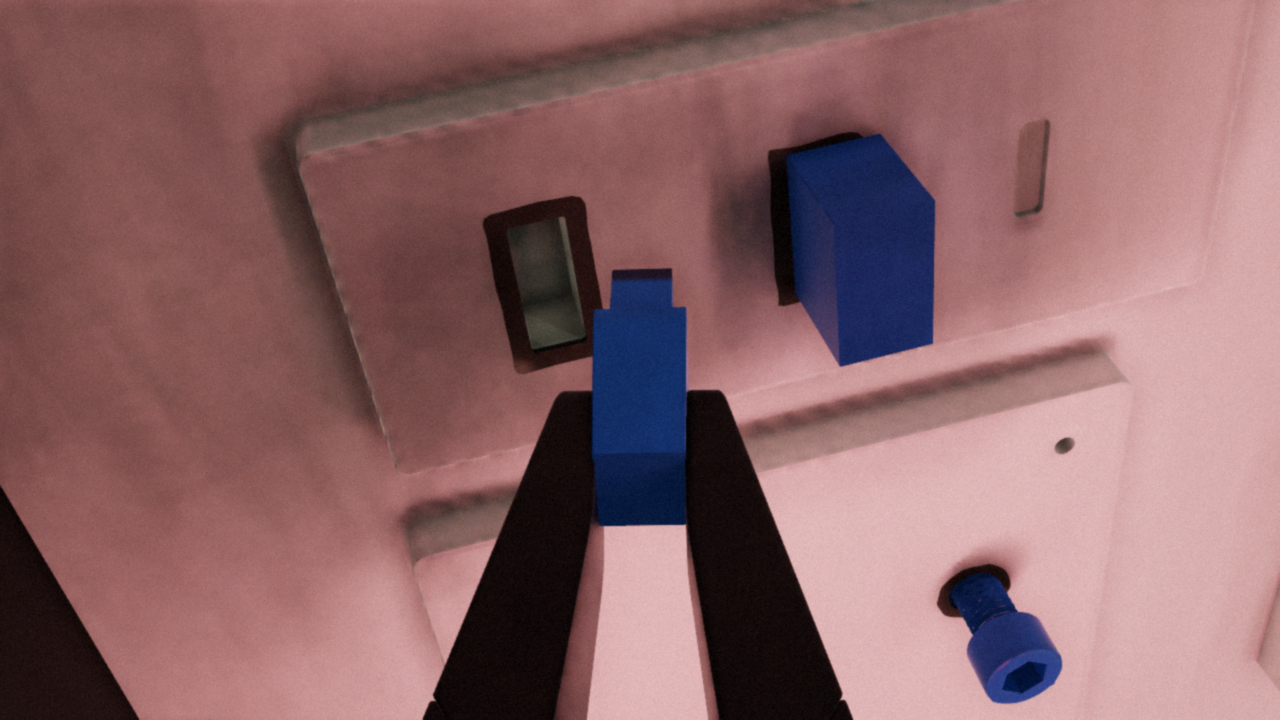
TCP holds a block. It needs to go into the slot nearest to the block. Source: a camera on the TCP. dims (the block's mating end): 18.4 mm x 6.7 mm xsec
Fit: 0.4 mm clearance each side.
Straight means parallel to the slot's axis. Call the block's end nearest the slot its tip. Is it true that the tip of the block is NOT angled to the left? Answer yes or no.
yes
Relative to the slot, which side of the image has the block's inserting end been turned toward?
Right
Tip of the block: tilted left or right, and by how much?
Right by 14°
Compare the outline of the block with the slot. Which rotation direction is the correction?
Counterclockwise
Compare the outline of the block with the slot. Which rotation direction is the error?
Clockwise
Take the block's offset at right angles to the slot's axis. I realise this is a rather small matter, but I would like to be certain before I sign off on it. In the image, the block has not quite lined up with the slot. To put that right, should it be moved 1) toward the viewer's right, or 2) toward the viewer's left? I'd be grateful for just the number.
2
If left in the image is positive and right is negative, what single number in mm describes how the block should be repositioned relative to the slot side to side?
+9 mm
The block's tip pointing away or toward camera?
away
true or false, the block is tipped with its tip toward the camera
false
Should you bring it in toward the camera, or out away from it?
Out away from it
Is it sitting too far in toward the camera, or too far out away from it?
Too far in toward the camera
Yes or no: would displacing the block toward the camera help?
No
